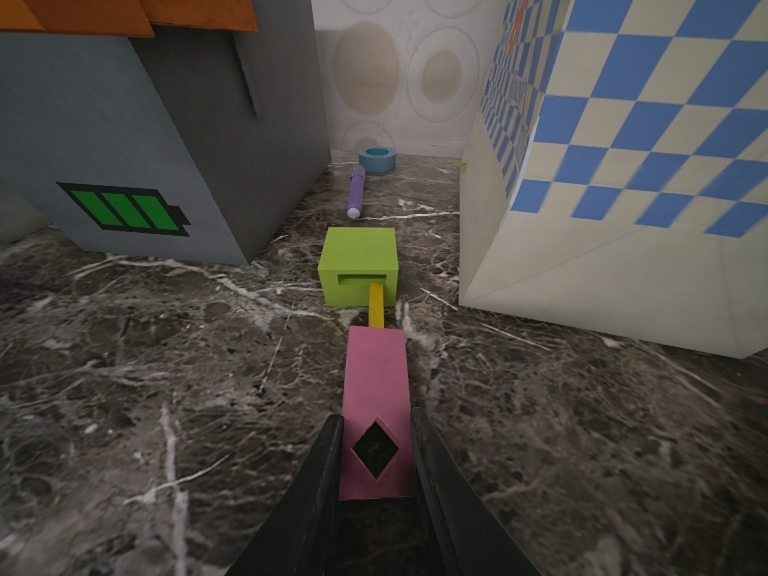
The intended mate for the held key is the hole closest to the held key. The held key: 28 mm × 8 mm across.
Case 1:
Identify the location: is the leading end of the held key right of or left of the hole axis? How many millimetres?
8.1 mm right
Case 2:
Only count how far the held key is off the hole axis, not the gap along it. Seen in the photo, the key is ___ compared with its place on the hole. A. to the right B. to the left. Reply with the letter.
A
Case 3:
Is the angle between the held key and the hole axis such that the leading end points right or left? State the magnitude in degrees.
0°
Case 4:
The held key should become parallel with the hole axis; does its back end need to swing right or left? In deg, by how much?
0°
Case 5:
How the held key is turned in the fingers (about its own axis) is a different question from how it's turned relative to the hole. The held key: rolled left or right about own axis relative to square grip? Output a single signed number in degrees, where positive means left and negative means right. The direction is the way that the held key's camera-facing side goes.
-12
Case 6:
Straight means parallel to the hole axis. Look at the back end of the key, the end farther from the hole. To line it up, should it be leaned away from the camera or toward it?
Toward it
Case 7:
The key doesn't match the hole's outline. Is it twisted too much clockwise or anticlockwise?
clockwise
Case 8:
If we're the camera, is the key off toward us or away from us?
away from us
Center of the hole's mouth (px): [362, 279]
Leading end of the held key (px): [376, 283]
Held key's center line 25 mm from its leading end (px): [376, 320]
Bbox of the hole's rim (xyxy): [337, 274, 386, 285]
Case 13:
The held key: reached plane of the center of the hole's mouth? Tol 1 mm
Yes
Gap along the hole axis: 0.8 mm
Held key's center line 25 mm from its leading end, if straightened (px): [375, 317]
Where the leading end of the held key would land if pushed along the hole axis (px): [376, 282]
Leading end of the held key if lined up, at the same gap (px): [362, 280]
